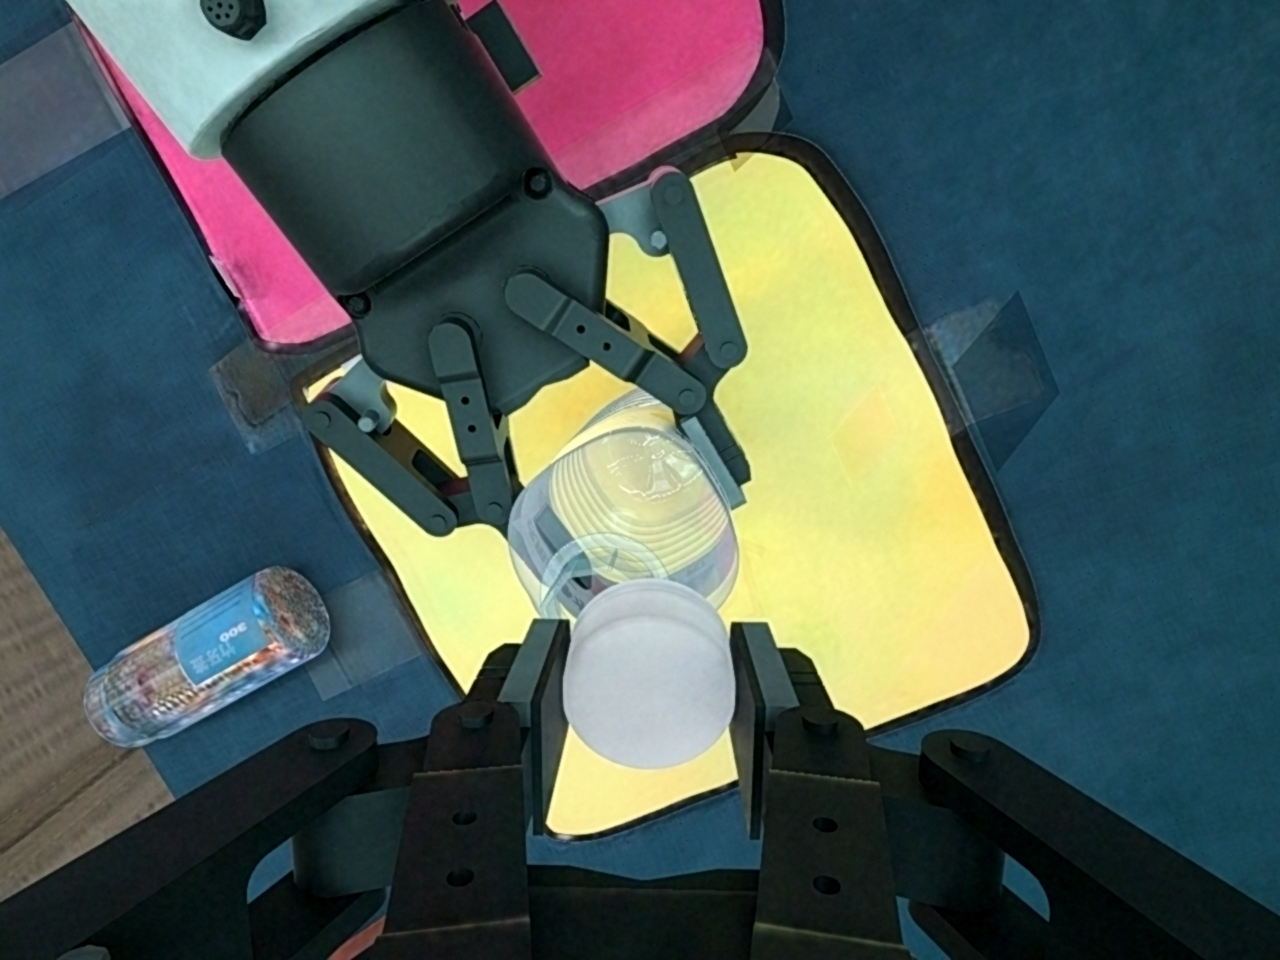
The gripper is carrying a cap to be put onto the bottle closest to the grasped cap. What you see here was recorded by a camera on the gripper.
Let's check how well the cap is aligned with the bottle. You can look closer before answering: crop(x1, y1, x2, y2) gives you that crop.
crop(460, 440, 860, 840)
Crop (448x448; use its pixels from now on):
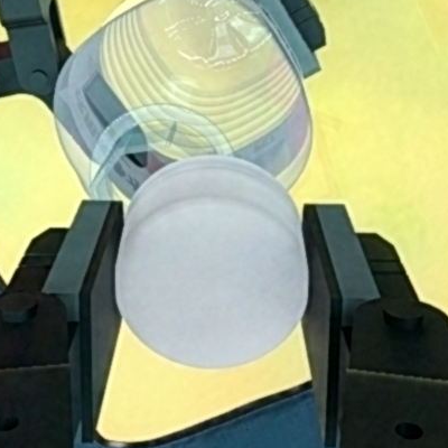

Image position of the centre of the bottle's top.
[154, 204]

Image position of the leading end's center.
[212, 236]

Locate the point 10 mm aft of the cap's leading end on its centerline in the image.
[211, 266]

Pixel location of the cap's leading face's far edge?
[190, 311]

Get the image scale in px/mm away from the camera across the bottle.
4.8

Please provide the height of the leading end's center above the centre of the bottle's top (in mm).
16 mm

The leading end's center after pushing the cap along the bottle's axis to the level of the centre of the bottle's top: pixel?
[218, 202]

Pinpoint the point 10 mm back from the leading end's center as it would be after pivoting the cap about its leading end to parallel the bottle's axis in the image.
[208, 260]

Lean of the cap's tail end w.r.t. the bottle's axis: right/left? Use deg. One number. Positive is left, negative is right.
-4.9

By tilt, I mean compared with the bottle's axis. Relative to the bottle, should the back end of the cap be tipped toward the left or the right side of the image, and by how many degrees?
Toward the left side, 4.9 degrees

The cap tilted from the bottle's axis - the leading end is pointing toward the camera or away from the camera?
Toward

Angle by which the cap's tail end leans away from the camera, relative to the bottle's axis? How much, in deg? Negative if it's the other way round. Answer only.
+4.9

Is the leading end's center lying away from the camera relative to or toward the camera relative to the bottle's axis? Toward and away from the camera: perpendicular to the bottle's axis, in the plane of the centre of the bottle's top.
Toward

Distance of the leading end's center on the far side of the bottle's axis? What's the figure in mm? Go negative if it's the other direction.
-4
